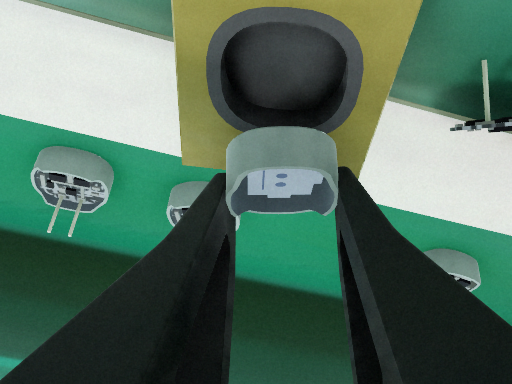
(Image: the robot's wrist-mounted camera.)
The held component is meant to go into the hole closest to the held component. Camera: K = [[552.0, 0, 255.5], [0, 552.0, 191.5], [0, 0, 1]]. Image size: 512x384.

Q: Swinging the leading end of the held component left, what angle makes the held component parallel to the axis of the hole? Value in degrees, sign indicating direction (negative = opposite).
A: -6
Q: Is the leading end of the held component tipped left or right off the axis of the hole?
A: Left
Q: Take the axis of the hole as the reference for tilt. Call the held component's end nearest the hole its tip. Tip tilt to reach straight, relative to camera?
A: 14° away from the camera.
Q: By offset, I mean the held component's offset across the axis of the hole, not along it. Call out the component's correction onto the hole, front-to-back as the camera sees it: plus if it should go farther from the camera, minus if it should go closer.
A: -11.3 mm
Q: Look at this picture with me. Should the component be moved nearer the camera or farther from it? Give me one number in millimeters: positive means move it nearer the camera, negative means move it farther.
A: +11.3 mm
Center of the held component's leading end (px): (280, 154)
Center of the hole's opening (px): (283, 81)
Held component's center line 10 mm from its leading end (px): (281, 194)
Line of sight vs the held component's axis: 64°
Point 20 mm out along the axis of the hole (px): (277, 147)
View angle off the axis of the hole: 43°
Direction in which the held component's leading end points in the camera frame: [-0.01, -0.93, 0.37]
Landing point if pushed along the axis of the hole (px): (283, 116)
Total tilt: 15°
